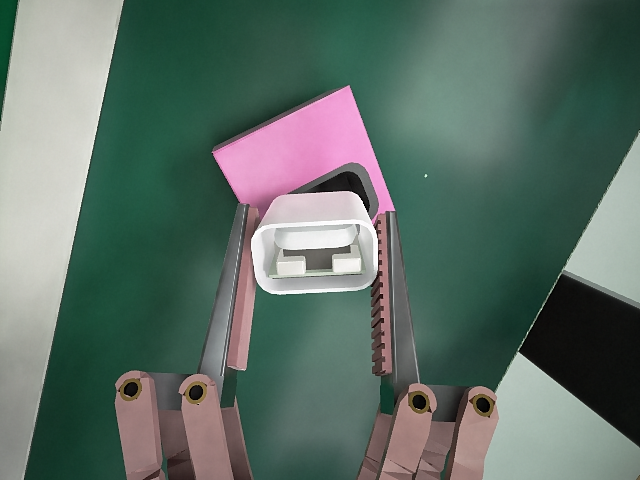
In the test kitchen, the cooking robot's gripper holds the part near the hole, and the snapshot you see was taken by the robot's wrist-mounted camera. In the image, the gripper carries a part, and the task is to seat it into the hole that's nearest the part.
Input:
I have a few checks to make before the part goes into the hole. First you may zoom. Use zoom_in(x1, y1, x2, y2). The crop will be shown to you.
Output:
zoom_in(200, 100, 420, 320)
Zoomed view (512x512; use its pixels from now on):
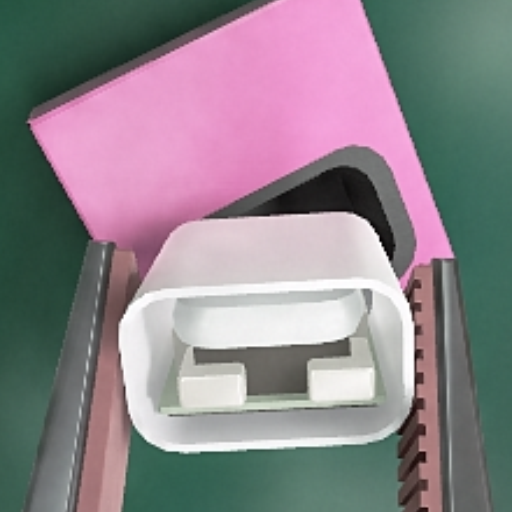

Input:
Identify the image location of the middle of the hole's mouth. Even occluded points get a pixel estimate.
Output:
x=296, y=255

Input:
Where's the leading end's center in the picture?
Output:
x=272, y=277

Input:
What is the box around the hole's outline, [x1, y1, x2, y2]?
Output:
[194, 165, 394, 341]

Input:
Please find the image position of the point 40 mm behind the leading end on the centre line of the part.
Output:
x=268, y=354

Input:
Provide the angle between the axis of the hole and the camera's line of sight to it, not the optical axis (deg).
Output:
21.1 degrees

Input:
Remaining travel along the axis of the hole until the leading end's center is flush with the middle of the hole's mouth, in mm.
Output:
19.4 mm

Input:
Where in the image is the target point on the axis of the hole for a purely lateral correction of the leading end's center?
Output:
x=322, y=277

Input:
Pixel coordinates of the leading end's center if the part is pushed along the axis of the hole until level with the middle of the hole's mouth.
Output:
x=251, y=254

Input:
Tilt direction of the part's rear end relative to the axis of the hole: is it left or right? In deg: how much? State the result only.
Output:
Left, 15.1 degrees

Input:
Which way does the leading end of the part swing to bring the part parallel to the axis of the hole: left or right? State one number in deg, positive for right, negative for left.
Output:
-15.1

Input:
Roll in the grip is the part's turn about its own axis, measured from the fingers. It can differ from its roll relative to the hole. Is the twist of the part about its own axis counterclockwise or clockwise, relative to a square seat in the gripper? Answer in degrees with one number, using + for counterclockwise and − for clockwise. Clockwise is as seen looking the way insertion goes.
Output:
6.4

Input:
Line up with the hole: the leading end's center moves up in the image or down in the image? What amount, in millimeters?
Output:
Down, 0.8 mm

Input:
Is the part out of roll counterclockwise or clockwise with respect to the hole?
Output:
Clockwise

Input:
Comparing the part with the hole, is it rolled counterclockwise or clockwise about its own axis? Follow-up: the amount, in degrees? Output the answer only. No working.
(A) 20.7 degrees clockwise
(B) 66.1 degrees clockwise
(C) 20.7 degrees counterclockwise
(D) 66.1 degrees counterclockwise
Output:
A

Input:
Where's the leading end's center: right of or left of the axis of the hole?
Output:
Left

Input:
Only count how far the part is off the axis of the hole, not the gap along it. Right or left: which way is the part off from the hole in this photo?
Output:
It's off to the left.

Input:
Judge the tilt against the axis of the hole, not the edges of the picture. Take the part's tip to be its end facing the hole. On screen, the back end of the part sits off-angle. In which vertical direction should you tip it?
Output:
Up

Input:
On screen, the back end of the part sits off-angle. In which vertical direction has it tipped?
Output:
Down

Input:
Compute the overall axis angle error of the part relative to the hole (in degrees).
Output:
15.3 degrees
